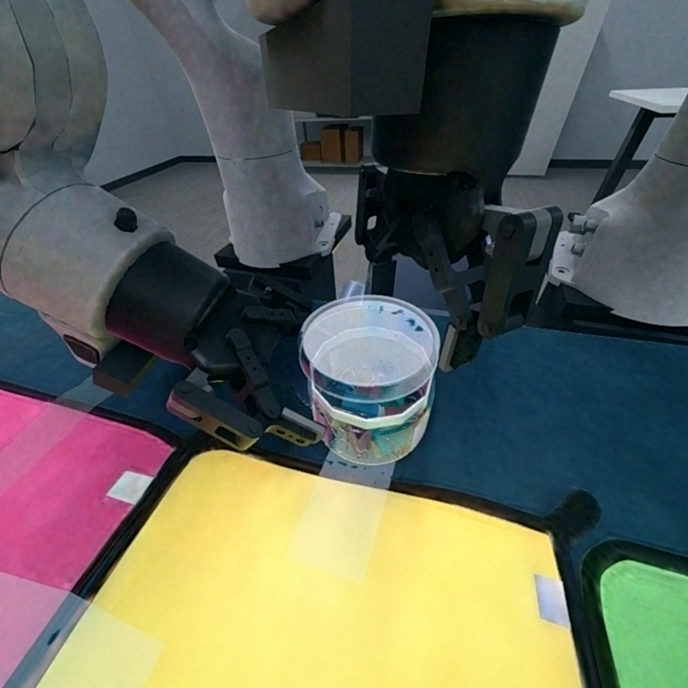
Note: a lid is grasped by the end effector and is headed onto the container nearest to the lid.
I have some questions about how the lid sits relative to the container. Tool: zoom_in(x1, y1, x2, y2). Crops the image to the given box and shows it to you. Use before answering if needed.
zoom_in(260, 240, 520, 500)
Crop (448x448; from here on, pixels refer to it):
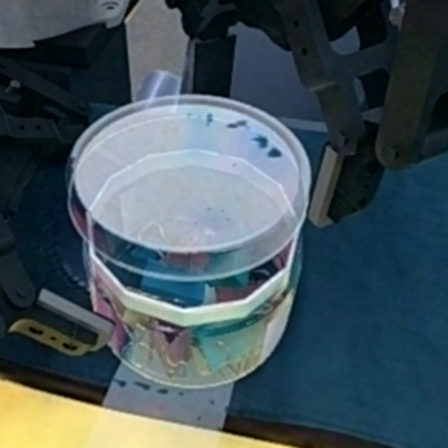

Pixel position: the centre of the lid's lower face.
[185, 184]

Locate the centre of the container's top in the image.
[191, 218]

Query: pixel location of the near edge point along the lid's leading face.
[183, 281]

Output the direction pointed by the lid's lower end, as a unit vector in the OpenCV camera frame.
[0.05, 0.74, 0.67]

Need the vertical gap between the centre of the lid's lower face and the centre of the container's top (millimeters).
14.9 mm

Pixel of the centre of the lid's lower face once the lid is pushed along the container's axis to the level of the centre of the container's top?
[185, 207]

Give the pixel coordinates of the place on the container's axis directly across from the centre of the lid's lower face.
[192, 195]

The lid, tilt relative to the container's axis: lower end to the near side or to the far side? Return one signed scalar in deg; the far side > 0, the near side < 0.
-2

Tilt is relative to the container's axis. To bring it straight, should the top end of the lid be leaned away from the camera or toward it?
Lean it 2 degrees toward the camera.

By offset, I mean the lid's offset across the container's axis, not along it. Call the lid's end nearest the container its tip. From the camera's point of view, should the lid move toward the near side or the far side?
Toward the near side.

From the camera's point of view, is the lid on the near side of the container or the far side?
The far side.
